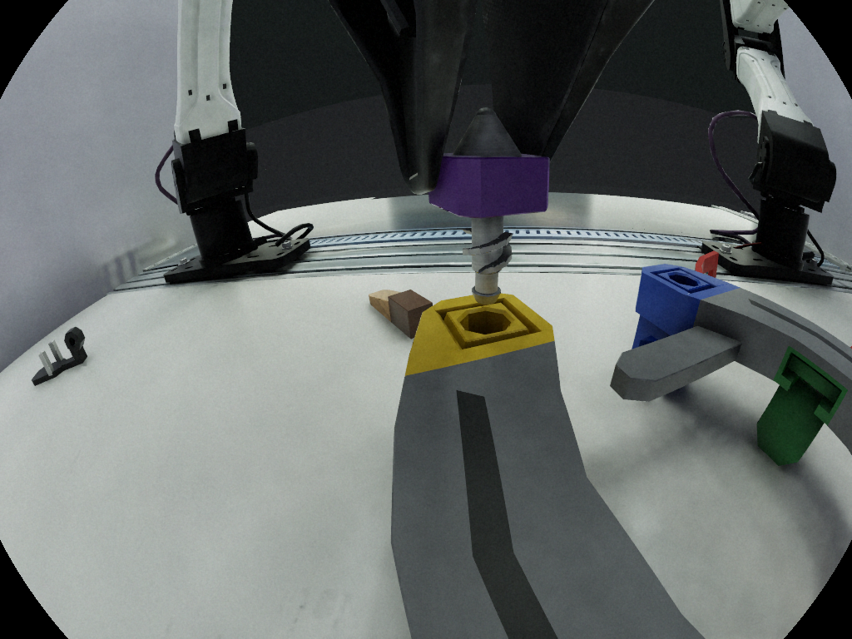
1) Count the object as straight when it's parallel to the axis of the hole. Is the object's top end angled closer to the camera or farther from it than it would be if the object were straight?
It's angled closer to the camera.
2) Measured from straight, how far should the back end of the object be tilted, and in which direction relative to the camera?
3°, away from the camera
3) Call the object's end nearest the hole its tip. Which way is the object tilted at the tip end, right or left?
Left
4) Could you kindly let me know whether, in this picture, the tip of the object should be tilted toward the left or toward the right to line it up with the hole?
The tip should be tilted toward the right.
